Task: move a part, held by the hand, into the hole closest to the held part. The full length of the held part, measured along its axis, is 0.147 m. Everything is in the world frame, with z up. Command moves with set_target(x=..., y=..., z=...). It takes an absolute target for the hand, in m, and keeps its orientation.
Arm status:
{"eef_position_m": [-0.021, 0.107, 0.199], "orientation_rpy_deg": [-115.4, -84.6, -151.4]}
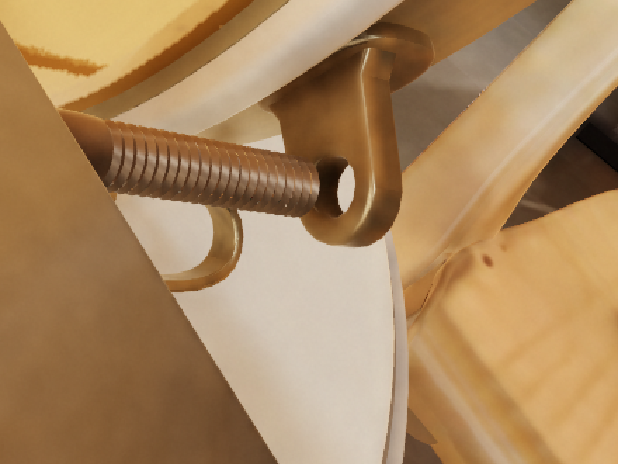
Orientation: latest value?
[-115.4, -84.6, -151.4]
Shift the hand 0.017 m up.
set_target(x=-0.021, y=0.107, z=0.216)
